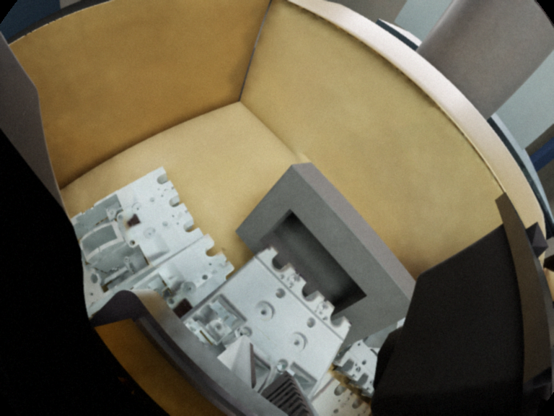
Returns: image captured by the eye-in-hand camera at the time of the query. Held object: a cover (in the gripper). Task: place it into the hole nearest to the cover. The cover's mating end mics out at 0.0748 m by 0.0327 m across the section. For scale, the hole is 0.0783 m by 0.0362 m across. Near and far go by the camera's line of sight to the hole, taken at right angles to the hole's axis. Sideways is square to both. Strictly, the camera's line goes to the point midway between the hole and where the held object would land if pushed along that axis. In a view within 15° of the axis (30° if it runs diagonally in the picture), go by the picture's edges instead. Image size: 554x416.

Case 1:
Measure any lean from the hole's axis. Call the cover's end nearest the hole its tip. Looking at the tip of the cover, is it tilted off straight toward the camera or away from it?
Toward
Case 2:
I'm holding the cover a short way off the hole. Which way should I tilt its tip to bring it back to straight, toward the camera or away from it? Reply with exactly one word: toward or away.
away
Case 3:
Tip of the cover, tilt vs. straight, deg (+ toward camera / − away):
12°
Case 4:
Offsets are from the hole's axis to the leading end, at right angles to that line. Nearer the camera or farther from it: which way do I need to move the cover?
Nearer the camera.
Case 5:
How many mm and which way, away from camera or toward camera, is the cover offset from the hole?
13.6 mm away from the camera.
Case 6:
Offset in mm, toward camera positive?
-13.6 mm
